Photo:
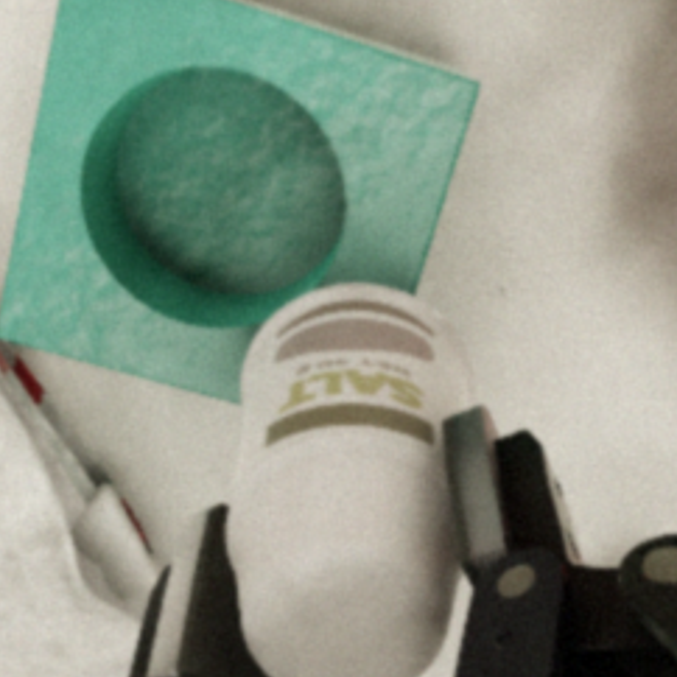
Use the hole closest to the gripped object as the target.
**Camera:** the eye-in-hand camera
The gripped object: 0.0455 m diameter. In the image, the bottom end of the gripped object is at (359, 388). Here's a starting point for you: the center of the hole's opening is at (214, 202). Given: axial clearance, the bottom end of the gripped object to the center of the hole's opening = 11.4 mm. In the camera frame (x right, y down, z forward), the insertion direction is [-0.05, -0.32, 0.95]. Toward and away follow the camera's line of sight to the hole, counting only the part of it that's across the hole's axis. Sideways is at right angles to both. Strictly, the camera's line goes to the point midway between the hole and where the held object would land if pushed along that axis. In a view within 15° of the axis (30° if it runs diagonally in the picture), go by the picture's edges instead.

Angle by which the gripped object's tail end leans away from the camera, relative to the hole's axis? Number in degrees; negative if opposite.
8

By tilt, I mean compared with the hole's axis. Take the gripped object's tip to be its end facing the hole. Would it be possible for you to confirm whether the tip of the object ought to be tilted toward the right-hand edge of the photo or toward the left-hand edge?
It ought to be tilted toward the right-hand edge.

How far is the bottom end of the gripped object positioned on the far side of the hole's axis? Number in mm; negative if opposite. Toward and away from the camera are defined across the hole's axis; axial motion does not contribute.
20.4

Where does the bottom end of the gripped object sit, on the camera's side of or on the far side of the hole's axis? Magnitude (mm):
Far side, 20.4 mm
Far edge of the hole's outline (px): (169, 318)
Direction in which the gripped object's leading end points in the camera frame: [-0.06, -0.47, 0.88]
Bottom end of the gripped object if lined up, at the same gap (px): (203, 212)
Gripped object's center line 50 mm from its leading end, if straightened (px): (346, 498)
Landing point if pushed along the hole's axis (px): (361, 370)
